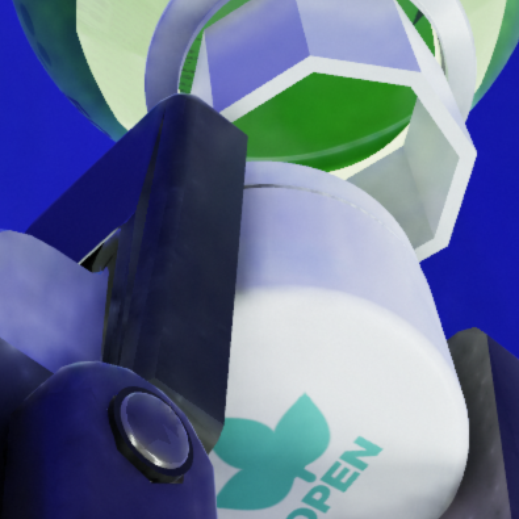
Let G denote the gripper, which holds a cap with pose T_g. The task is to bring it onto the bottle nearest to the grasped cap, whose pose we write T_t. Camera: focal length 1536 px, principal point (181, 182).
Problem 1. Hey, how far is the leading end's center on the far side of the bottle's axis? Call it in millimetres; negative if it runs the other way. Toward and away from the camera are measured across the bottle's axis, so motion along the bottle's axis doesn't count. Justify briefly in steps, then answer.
Leading end at (254, 312), bottle at (334, 182)
Gap along the axis ≈ 4.6 mm
Pushed straight on, it lands at (250, 283)
Its miss has a component of 83.7 px further from the camera
Scale that way ≈ 9.56 px/mm
Offset = 83.7 / 9.56 = 8.8 mm
Answer: 8.8
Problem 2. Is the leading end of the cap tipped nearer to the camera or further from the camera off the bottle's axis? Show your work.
Leading end at (254, 312)
20 mm back along its center line: (273, 454)
If it were straight, that would be at (275, 465)
The difference has a component of 11.3 px nearer to the camera
At about 10.17 px/mm, that's 11.3 / 10.17 = 1.1 mm
Its tail end leans asin(1.1 / 20) = 3° that way, so its leading end points further from the camera
Answer: further
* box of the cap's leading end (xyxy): [83, 158, 423, 451]
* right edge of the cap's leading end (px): (424, 281)
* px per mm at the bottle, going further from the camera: 9.9
